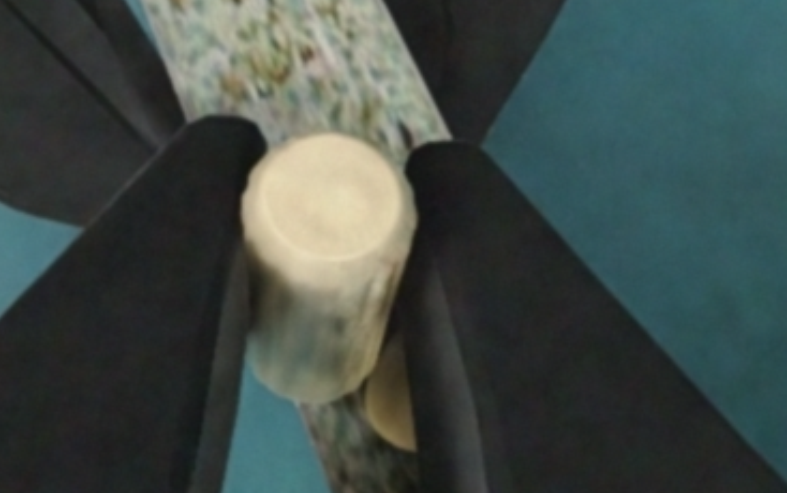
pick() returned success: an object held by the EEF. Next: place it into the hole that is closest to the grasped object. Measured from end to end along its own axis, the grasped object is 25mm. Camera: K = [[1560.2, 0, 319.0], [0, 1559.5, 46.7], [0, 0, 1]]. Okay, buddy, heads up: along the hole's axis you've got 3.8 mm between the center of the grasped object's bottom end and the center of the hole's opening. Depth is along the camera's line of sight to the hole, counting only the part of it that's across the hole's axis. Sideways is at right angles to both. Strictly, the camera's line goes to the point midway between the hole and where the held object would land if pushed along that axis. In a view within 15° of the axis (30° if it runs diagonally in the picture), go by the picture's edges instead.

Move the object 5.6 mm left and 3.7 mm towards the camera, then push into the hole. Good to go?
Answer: No. That move goes the wrong way. Swing the object's top 10.4° left and 11.4° away from the camera, pivoting on its leading end. Shift the object 5.6 mm right and 3.7 mm towards the camera. Then push it straight in.
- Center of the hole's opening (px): (429,382)
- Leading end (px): (308,345)
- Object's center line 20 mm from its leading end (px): (326,229)
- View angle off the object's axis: 15.7°
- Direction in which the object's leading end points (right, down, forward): [-0.05, 0.44, 0.89]
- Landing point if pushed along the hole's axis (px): (321,369)
